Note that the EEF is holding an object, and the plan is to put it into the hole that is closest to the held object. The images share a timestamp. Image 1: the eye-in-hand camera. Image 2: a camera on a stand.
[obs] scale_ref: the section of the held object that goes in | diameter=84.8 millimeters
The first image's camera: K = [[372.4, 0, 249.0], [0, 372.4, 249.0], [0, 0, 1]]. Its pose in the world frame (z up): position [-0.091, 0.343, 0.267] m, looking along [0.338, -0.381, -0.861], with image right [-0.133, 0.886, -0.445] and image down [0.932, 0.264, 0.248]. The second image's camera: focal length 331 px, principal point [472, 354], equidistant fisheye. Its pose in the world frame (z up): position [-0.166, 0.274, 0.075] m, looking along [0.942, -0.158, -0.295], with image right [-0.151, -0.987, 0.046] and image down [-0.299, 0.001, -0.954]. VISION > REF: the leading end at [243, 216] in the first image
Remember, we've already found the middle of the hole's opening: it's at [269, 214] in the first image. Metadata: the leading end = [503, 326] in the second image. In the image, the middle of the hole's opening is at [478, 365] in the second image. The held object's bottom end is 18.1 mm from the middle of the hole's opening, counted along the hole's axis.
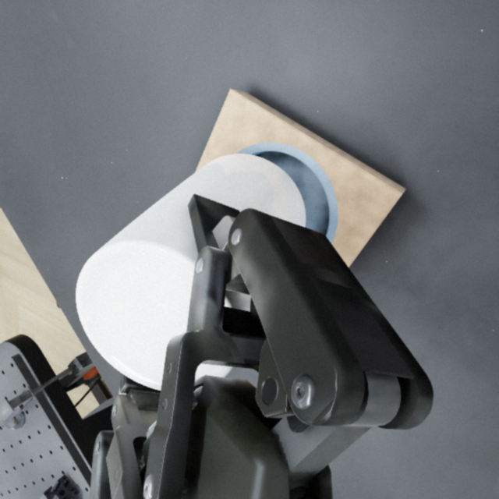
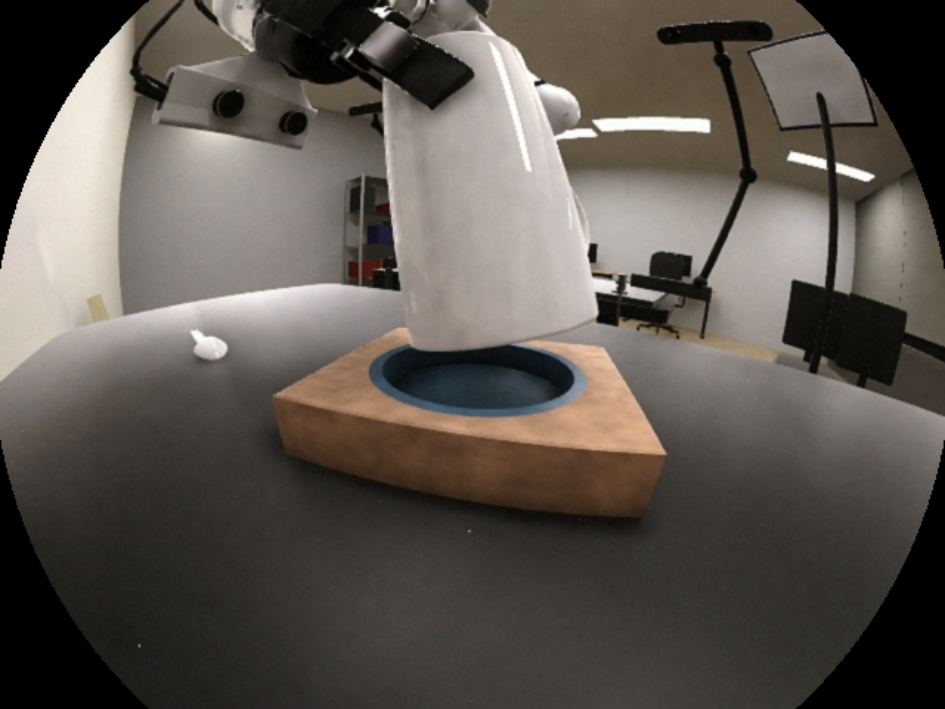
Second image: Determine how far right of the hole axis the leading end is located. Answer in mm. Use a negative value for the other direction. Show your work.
Leading end at [503, 326], hole at [478, 365]
Gap along the axis ≈ 18.1 mm
Pushed straight in, it lands at [501, 364]
Its miss has a component of 22.5 px right
Scale that way ≈ 2.18 px/mm
Offset = 22.5 / 2.18 = 10.3 mm
Answer: +10.3

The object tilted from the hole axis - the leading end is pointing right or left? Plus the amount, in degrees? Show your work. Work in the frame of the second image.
Leading end at [503, 326]
50 mm back along its center line: [483, 216]
If it were straight, that would be at [510, 214]
The difference has a component of 26.7 px left
At about 2.3 px/mm, that's 26.7 / 2.3 = 11.6 mm
Its rear end leans asin(11.6 / 50) = 13° that way, so its leading end points right
Answer: 13 degrees right

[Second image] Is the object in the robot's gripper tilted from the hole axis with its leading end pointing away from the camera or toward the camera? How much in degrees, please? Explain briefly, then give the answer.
If it were straight, the object would be seen about 78° from end-on
It's seen about 81° from end-on
Its rear end leans 81 - 78 = 3° away from the camera, so its leading end points toward the camera
Answer: 3 degrees toward

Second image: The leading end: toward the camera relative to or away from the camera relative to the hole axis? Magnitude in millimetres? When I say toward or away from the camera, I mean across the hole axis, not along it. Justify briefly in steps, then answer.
The second image: leading end at [503, 326], hole at [478, 365]
The first image: leading end at [243, 216], hole at [269, 214]
Let g be the gap along the axis, d the offset away from the second image's camera, and s the offset to the right in the second image
s ≈ 10.3 mm
In the second image it looks 18.2 mm out along the axis: 0.94 g + 0.33 d - 0.01 s = 18.2
In the first image it looks -5.0 mm across the axis (down is positive): 0.69 d - 0.73 s = -5.0
Solving: g = 18.2 mm, d = 3.7 mm
Answer: 3.7 mm away
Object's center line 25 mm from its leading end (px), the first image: [233, 229]
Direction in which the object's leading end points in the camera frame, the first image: [0.26, -0.40, 0.88]
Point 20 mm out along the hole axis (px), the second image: [480, 322]
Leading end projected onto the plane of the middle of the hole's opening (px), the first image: [255, 212]

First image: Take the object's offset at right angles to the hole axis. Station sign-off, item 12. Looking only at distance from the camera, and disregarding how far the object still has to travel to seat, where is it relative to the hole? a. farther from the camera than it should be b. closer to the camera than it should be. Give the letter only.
a
